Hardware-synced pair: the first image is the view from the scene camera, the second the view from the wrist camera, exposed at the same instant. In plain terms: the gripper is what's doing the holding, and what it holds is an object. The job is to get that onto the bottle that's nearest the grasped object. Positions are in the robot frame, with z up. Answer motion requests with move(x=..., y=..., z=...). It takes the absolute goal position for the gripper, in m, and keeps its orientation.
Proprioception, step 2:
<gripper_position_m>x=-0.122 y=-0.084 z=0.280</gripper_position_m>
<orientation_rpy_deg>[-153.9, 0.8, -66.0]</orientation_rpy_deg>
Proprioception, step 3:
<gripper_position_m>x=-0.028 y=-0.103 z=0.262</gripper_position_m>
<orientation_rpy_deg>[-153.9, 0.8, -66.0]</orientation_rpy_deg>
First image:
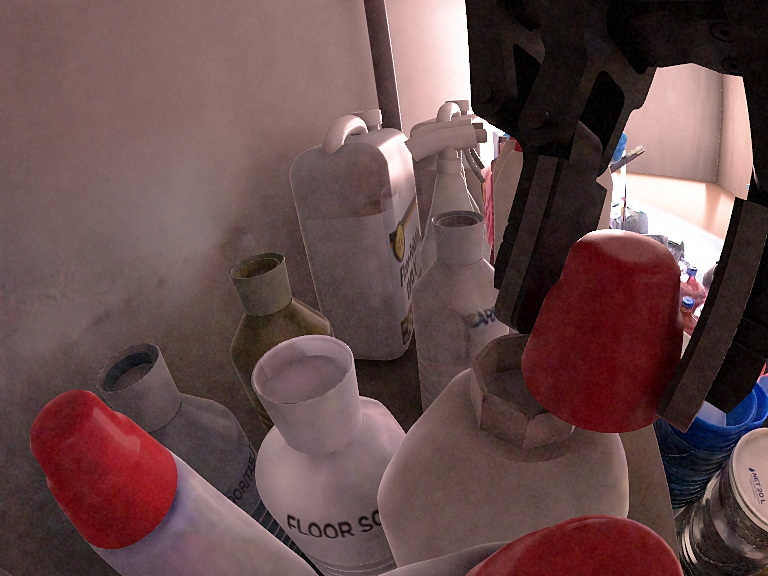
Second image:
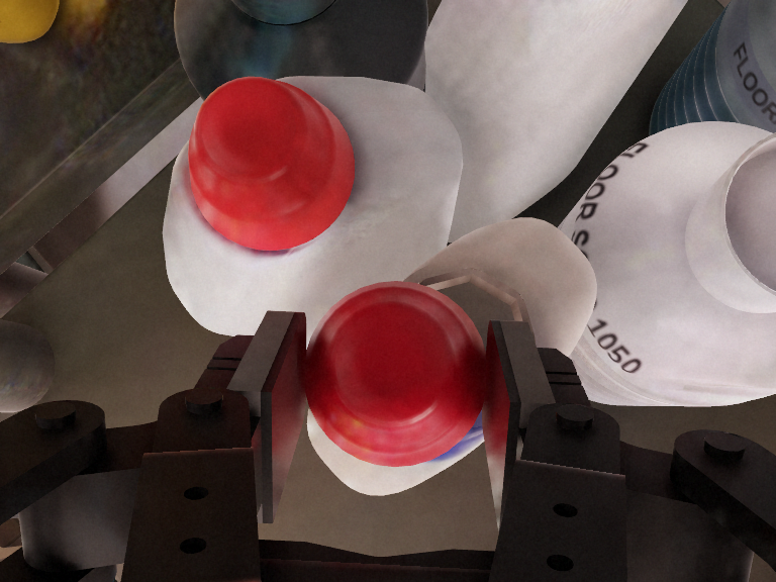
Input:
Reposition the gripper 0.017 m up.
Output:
move(x=-0.028, y=-0.103, z=0.279)
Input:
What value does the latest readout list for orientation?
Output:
[-153.9, 0.8, -66.0]
